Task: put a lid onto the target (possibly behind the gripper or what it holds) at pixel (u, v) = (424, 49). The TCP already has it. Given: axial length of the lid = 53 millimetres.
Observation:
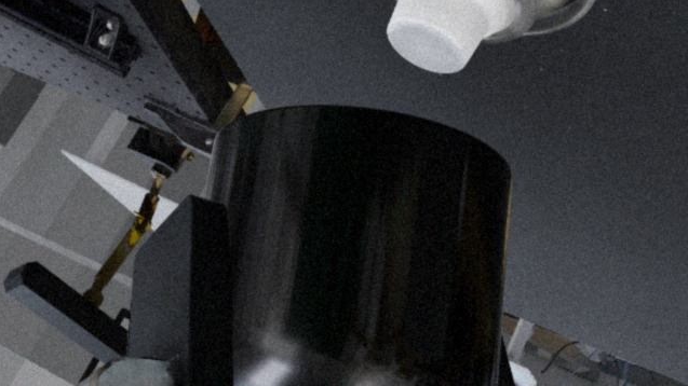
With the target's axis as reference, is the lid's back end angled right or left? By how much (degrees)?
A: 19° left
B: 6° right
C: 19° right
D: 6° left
C

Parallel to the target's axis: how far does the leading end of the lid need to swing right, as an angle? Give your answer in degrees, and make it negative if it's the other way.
19

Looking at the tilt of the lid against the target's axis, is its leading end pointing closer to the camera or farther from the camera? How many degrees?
Farther, 3°
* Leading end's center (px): (361, 168)
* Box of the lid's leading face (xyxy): [213, 104, 511, 215]
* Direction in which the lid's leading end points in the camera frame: [0.12, -0.94, 0.32]
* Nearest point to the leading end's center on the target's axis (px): (363, 169)
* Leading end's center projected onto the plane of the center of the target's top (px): (423, 48)
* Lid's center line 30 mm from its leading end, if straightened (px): (284, 319)
